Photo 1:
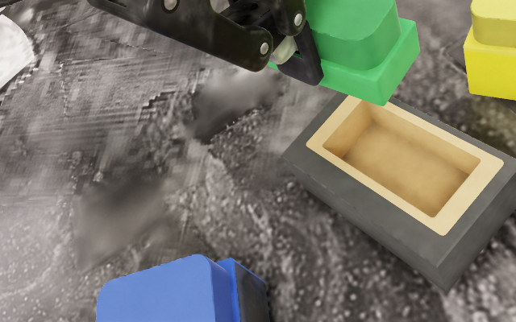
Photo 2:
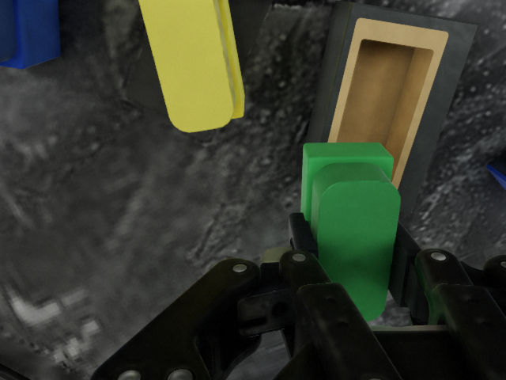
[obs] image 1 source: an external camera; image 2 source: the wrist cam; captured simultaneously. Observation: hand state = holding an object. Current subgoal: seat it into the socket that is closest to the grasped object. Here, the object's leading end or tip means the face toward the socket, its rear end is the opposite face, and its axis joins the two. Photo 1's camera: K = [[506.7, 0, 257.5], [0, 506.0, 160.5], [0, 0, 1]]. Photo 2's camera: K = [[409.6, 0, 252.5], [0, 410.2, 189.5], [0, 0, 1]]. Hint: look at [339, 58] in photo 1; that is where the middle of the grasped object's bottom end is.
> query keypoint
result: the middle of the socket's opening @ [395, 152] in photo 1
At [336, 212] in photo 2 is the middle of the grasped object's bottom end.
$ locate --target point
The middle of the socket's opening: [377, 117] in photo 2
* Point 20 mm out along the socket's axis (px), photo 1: [386, 129]
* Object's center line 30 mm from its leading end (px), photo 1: [322, 11]
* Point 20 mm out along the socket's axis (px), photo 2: [391, 130]
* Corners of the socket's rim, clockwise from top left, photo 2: [361, 38], [434, 50], [391, 184], [327, 175]
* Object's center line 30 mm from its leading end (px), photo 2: [351, 249]
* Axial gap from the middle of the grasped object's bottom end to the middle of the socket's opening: 27.4 mm
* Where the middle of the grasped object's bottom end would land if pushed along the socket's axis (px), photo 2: [326, 185]
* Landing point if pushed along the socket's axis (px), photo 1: [355, 94]
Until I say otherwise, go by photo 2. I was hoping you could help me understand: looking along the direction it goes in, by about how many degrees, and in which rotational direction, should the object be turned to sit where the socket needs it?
9° clockwise
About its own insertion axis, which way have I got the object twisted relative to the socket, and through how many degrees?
Counterclockwise, through 9 degrees.
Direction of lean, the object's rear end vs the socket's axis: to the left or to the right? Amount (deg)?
Left, 1°
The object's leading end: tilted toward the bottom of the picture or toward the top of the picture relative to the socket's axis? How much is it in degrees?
Down, 2°
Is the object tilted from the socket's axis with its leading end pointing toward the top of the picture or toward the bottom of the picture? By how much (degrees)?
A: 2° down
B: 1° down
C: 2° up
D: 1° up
A
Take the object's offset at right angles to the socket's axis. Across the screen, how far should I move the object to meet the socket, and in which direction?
20.8 mm to the right
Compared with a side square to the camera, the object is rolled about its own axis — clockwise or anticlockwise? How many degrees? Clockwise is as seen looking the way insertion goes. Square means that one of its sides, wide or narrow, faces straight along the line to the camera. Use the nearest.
Clockwise, 23°
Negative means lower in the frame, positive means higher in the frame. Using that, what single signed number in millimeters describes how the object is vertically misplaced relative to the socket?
-34.5 mm
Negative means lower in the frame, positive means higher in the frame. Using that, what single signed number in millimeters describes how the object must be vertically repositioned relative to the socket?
+34.5 mm
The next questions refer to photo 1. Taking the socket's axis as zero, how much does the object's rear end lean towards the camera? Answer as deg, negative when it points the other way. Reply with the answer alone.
1
